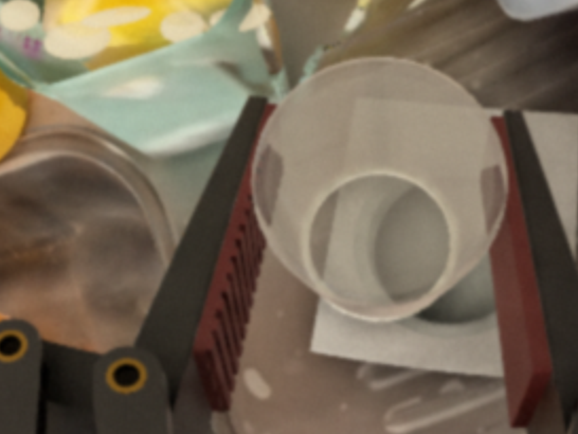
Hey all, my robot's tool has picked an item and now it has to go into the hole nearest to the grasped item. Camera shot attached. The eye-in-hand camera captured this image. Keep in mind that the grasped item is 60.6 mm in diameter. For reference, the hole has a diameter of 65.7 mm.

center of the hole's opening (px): [451, 241]
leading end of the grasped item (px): [379, 242]
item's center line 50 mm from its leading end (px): [379, 225]
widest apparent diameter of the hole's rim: 169 px
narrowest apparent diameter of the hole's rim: 160 px
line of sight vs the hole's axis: 11 degrees

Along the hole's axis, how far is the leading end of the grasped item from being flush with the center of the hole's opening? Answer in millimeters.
Can't tell exactly when looking along the axis: roughly 0 to 26 mm. A look from the side would help.
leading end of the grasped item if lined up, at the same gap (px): [450, 237]
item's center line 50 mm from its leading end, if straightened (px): [358, 213]
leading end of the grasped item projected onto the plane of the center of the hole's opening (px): [383, 246]

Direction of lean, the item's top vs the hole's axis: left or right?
right

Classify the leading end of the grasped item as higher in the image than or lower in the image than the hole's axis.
lower

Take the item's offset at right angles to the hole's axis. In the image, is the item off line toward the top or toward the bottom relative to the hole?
Toward the bottom

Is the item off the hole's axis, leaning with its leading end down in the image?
no

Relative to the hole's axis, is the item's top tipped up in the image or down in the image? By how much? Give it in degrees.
down, 5 degrees
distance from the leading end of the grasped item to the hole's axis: 26.5 mm
